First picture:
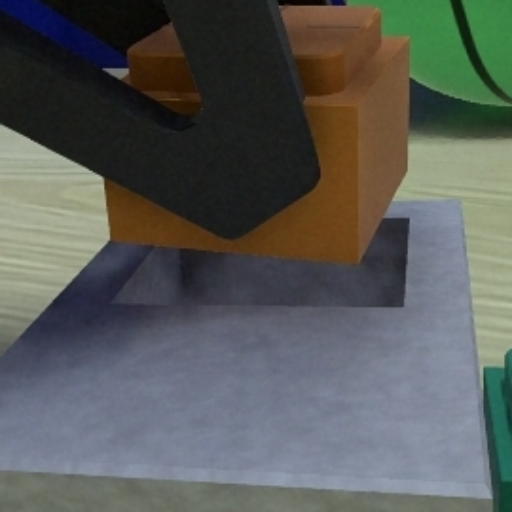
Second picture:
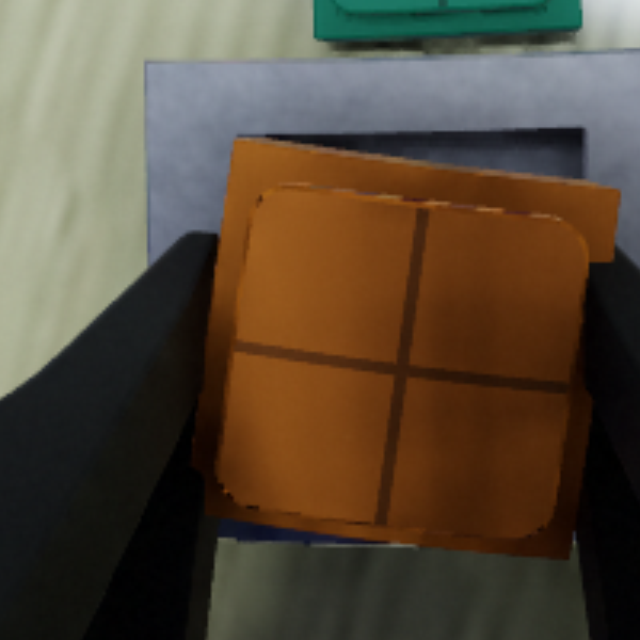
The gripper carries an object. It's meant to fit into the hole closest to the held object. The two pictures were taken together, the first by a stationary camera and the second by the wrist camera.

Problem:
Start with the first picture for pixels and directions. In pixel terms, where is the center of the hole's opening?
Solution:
(272, 257)

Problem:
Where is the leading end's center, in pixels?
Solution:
(266, 204)

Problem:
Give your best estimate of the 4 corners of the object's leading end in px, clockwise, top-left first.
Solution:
(109, 241), (198, 158), (408, 170), (358, 265)

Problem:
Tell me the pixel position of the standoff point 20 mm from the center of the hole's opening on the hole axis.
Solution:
(264, 112)

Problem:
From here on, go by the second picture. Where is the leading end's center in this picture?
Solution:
(401, 324)

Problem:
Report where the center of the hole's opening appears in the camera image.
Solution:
(413, 307)

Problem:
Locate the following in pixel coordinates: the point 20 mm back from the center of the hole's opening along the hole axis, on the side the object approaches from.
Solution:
(391, 344)

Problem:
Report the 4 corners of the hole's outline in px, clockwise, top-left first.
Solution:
(235, 133), (586, 126), (595, 470), (246, 470)

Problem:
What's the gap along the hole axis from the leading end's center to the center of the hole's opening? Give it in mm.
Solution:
7 mm

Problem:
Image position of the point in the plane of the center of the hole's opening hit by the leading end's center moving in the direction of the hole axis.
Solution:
(409, 311)

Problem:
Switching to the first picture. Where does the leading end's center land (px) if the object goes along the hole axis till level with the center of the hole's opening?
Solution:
(269, 256)

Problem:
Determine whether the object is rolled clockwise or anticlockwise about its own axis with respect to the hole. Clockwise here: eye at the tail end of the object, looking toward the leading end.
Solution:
clockwise

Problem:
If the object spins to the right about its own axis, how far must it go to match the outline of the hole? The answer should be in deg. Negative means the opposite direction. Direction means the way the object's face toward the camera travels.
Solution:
9

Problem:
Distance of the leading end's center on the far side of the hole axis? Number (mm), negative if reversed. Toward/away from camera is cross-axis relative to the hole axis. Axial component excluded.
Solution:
0

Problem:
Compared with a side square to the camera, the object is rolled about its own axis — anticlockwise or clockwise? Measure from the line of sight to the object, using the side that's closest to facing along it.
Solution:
clockwise

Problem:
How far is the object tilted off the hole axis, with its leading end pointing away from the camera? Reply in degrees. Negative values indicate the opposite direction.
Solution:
6

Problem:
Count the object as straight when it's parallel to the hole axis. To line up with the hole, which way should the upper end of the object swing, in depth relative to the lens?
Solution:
Away from the lens

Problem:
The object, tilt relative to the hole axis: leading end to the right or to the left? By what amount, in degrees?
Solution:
0°

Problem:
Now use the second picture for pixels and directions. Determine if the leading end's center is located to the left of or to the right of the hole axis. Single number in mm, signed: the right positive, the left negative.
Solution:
0
